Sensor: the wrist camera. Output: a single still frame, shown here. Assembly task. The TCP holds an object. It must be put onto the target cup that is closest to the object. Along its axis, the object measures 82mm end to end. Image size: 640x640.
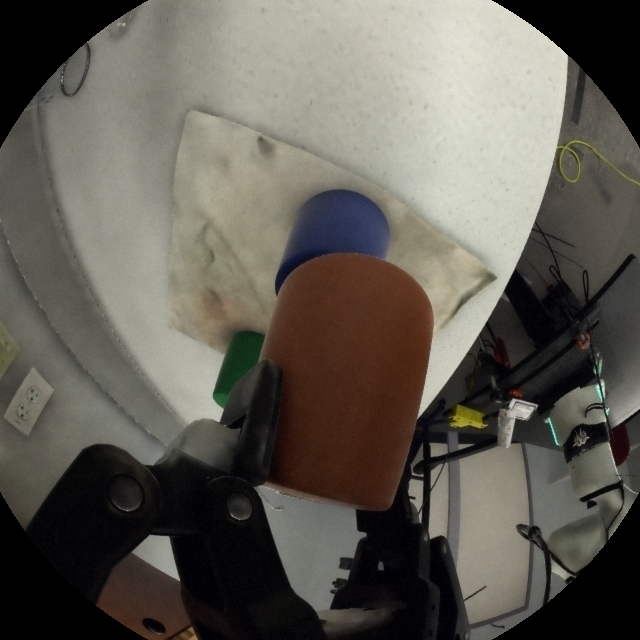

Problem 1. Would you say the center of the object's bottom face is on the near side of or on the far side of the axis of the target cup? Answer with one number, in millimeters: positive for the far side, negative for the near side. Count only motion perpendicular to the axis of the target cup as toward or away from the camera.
1

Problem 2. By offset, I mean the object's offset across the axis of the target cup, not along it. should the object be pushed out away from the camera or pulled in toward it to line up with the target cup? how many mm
pulled in toward the camera, 1 mm

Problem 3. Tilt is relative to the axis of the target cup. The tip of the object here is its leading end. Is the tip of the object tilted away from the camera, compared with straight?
No

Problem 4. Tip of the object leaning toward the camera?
Yes

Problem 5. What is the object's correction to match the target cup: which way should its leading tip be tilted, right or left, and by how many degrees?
Left, 3 degrees

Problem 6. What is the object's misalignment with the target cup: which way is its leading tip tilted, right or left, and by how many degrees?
Right, 3 degrees

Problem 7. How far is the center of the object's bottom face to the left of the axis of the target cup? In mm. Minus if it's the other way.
-18

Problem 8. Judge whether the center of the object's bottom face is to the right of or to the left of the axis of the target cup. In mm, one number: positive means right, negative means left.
18

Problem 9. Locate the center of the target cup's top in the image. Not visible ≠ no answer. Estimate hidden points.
(321, 297)

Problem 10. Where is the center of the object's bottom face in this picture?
(353, 321)

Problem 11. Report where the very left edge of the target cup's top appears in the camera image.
(274, 288)

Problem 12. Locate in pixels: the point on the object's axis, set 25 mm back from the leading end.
(344, 362)

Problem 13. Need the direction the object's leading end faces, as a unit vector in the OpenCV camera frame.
[0.25, -0.70, 0.67]

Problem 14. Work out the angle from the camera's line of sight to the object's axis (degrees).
46

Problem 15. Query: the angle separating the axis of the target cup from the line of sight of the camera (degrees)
39

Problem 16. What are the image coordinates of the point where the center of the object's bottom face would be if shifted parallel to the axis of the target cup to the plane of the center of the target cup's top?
(355, 307)
